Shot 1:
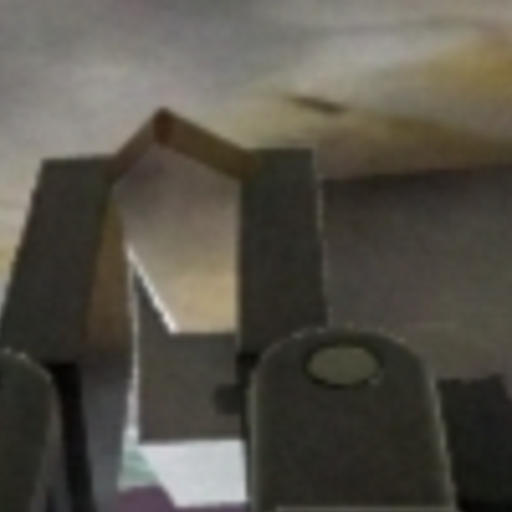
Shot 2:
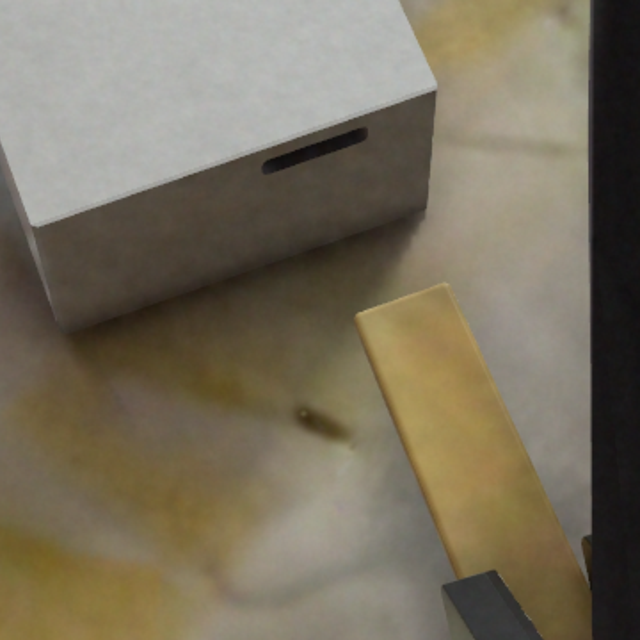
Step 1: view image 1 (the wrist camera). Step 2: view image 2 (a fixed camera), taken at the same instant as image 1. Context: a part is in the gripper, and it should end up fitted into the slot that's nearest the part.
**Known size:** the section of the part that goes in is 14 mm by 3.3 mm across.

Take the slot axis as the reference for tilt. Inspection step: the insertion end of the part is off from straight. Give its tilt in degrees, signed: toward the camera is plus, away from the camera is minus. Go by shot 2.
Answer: -3.8°
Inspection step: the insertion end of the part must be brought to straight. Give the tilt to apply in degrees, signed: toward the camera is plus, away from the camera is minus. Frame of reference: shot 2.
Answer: 3.8°
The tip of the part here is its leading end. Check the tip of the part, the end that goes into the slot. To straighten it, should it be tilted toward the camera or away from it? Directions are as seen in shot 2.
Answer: Toward the camera
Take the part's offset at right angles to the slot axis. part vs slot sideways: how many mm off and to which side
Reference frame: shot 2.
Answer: 2.4 mm, right
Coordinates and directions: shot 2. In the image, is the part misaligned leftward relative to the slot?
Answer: No
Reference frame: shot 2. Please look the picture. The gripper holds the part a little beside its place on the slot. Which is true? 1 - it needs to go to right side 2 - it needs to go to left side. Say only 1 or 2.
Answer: 2
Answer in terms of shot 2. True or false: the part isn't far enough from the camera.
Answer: False
